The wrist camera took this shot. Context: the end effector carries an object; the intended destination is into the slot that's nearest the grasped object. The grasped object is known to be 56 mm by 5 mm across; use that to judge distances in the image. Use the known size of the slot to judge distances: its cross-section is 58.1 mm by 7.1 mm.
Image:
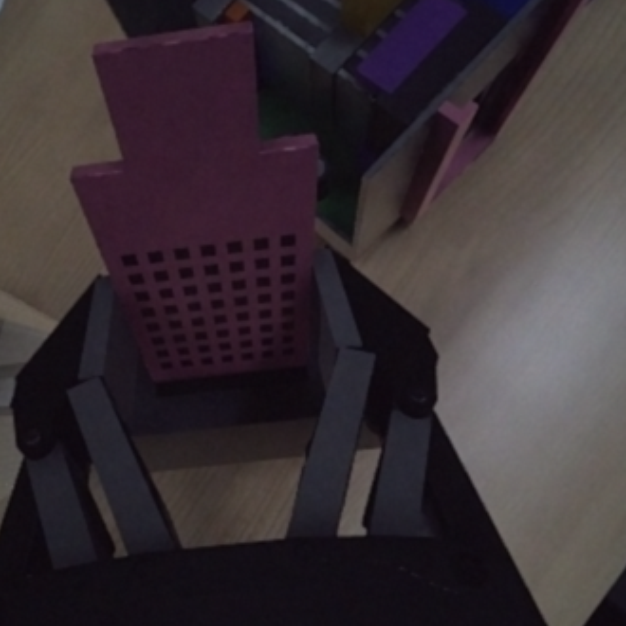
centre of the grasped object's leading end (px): (229,370)
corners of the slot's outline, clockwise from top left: (156,381), (306,364), (309,380), (156,397)
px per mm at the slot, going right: 2.6
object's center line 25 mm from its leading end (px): (222,327)
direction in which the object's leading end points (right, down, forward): [0.11, 0.62, 0.78]

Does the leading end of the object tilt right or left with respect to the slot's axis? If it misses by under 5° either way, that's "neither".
neither
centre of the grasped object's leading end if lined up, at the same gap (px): (229,369)
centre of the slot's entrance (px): (231,381)
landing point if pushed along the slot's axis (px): (231,382)

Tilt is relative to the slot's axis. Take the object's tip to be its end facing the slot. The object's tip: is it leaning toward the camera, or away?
toward

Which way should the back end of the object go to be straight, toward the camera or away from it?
Toward the camera, by 2°.
